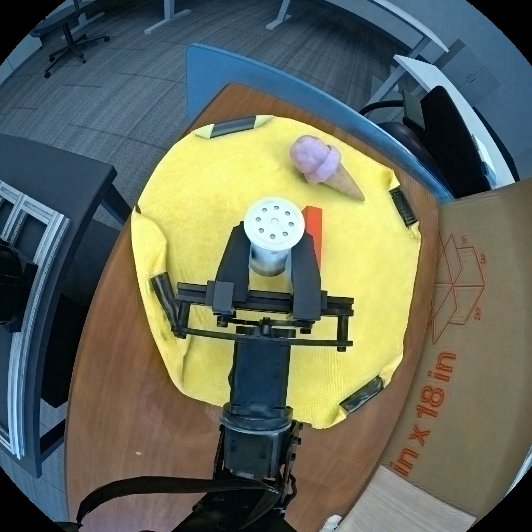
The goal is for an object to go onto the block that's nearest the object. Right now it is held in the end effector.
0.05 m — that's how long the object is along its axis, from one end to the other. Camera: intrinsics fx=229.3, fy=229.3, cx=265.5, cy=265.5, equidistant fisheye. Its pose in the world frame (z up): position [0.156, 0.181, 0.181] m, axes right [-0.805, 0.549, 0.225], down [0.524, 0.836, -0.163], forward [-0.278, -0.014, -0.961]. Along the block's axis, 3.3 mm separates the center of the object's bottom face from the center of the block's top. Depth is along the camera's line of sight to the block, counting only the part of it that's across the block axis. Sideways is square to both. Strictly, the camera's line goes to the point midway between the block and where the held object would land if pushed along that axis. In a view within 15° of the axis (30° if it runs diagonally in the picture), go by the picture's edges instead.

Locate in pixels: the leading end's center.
(268, 255)

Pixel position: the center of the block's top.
(313, 260)

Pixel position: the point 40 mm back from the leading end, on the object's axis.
(273, 230)

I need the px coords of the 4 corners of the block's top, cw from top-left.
(307, 204), (322, 208), (317, 321), (299, 319)

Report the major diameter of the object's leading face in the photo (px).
44 px

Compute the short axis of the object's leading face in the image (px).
41 px

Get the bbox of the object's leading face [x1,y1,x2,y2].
[246, 235, 290, 277]

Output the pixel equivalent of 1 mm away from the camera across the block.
1.2

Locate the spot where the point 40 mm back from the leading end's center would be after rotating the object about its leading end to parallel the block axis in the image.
(287, 239)

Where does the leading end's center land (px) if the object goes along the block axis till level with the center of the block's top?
(267, 256)

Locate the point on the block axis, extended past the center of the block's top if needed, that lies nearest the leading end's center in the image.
(314, 259)

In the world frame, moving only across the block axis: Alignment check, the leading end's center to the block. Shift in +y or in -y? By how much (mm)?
+y, 20 mm

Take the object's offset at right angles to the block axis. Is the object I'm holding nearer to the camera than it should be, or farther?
It's nearer than it should be.

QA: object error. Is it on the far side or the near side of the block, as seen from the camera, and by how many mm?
Near side, 29 mm

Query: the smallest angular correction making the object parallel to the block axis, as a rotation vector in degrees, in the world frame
[-12, -5, 0]

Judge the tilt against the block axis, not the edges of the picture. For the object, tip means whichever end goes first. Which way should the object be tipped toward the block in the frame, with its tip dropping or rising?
rising

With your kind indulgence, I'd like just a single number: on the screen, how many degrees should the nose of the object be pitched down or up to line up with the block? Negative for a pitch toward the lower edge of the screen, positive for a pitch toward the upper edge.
+11°

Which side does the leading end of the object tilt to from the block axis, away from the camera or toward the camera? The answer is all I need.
away

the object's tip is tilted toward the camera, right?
no

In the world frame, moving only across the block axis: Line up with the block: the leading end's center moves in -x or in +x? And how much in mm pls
-x, 28 mm

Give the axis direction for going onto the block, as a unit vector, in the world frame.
[0.00, 0.00, -1.00]

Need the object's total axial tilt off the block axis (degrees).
12°
